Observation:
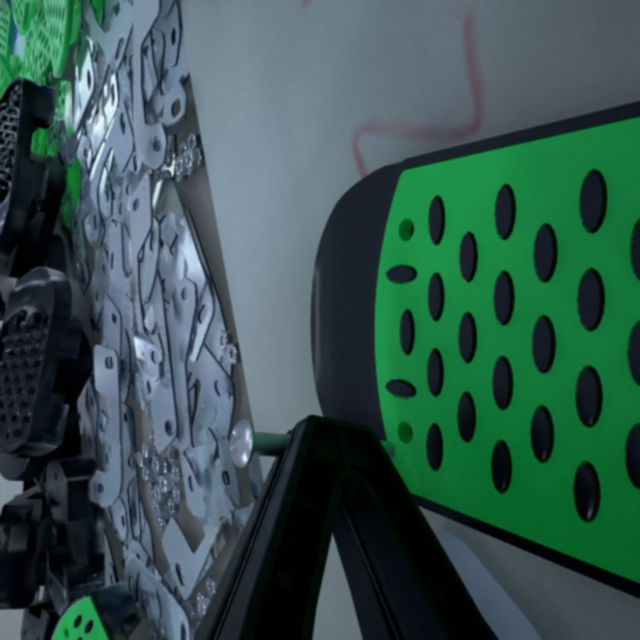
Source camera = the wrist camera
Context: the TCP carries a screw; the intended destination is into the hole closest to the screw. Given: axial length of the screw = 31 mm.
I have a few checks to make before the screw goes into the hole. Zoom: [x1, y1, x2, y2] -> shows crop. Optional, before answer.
[240, 350, 470, 580]
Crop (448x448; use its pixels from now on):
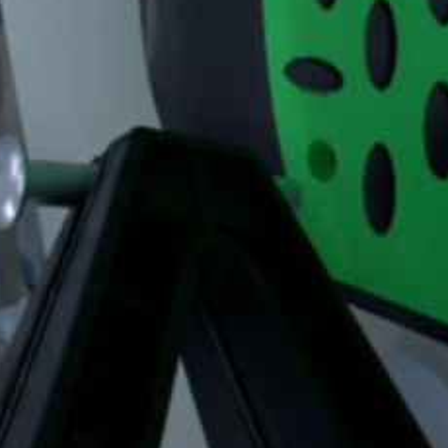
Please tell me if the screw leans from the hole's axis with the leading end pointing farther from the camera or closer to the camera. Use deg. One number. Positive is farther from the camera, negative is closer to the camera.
-3
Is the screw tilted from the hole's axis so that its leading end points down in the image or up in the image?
down
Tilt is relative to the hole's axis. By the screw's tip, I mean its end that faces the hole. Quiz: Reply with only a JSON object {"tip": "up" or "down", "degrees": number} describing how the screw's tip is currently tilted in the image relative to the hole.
{"tip": "down", "degrees": 11}
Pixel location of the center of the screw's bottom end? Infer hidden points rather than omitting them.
(290, 198)
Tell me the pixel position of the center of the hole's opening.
(321, 160)
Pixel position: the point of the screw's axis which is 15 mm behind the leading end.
(154, 190)
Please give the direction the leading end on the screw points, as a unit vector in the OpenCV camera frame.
[0.87, 0.15, 0.47]
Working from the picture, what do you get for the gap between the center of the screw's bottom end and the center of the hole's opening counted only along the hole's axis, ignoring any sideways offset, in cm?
0.45
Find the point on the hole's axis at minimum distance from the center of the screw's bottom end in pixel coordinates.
(286, 167)
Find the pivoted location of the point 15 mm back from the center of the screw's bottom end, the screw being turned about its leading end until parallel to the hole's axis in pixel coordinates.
(161, 223)
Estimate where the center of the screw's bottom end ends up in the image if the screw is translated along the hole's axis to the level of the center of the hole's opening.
(325, 191)
